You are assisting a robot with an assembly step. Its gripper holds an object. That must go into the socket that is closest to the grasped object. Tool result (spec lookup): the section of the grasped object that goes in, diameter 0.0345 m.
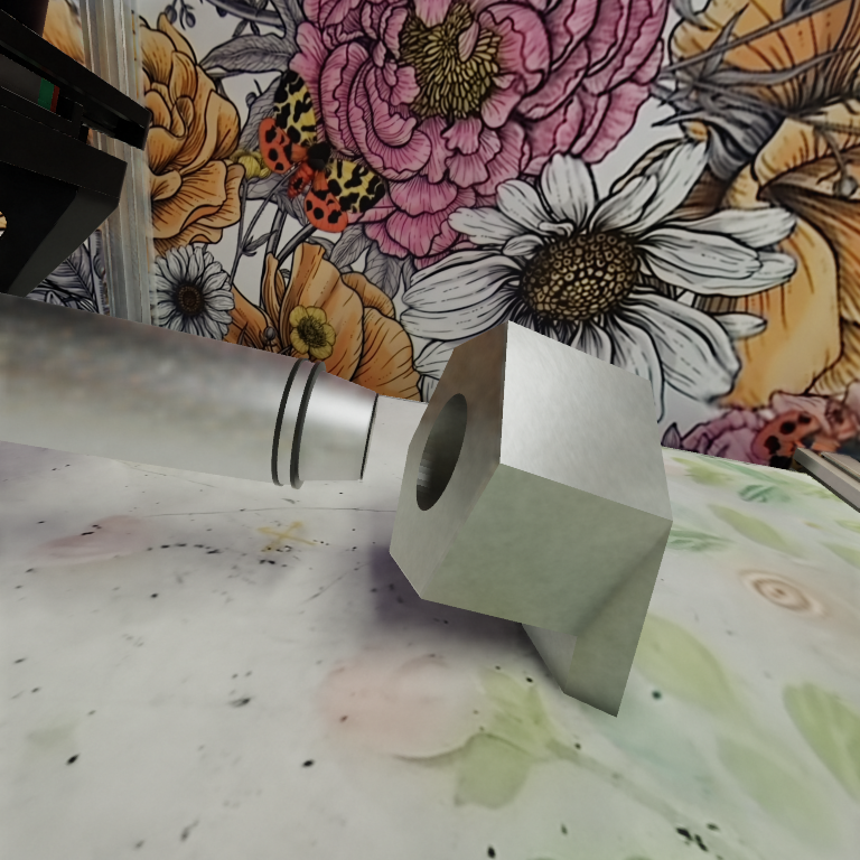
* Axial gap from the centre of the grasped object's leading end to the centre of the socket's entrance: 21 mm

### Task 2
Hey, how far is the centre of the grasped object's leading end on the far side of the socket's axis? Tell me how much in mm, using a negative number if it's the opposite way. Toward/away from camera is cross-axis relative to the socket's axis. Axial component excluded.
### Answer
-3

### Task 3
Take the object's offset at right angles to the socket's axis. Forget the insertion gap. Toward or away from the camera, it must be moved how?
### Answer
Away from the camera
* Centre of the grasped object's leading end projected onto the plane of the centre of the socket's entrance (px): (440, 459)
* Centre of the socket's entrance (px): (439, 451)
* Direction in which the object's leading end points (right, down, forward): [0.98, 0.19, 0.10]
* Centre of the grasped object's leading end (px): (371, 436)
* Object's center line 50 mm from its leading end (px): (181, 400)
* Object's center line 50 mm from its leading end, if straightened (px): (177, 373)

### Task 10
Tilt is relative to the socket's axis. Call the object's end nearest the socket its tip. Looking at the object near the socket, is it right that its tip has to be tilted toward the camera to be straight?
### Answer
No

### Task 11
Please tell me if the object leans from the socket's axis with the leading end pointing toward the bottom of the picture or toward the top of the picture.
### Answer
Up

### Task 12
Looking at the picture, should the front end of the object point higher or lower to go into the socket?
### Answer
lower
